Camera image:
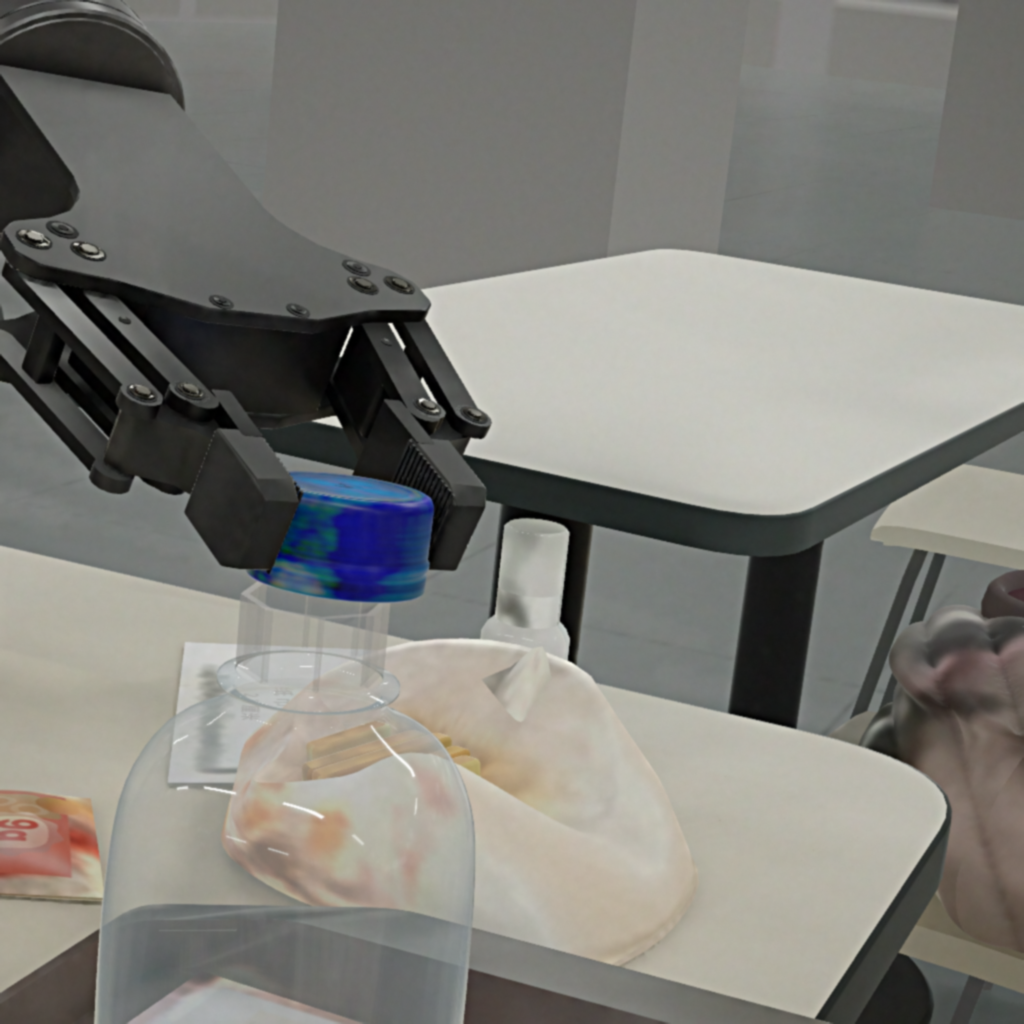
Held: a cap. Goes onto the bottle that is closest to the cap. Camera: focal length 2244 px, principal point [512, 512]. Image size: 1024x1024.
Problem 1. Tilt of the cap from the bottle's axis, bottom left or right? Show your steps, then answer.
Bottom at [334, 582]
10 mm back along its center line: [342, 526]
If it were straight, that would be at [339, 527]
The difference has a component of 2.7 px right
At about 5.78 px/mm, that's 2.7 / 5.78 = 0.5 mm
Its tail end leans asin(0.5 / 10) = 3° that way, so its bottom points left
=> Left

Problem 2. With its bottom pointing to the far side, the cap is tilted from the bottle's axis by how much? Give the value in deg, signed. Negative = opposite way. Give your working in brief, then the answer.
Bottom at [334, 582]
10 mm back along its center line: [342, 526]
If it were straight, that would be at [339, 527]
The difference has a component of 1.2 px to the far side
At about 1.44 px/mm, that's 1.2 / 1.44 = 0.8 mm
Its tail end leans asin(0.8 / 10) = 5° that way, so its bottom points to the near side
=> -5

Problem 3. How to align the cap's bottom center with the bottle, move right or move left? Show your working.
Bottom at [334, 582], bottle at [316, 597]
Gap along the axis ≈ 3.7 mm
Pushed straight on, it lands at [333, 602]
Its miss has a component of 17.3 px right
Scale that way ≈ 5.73 px/mm
Offset = 17.3 / 5.73 = 3.0 mm
=> Left

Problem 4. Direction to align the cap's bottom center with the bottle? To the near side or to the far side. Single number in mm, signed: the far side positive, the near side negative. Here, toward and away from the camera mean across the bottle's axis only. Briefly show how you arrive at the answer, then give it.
Bottom at [334, 582], bottle at [316, 597]
Gap along the axis ≈ 3.7 mm
Pushed straight on, it lands at [333, 602]
Its miss has a component of 3.9 px to the near side
Scale that way ≈ 1.61 px/mm
Offset = 3.9 / 1.61 = 2.4 mm
=> +2.4
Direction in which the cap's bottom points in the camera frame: [-0.14, 0.98, 0.15]
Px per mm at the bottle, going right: 5.7
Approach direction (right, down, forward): [-0.10, 0.97, 0.24]
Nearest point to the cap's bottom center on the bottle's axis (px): [317, 577]
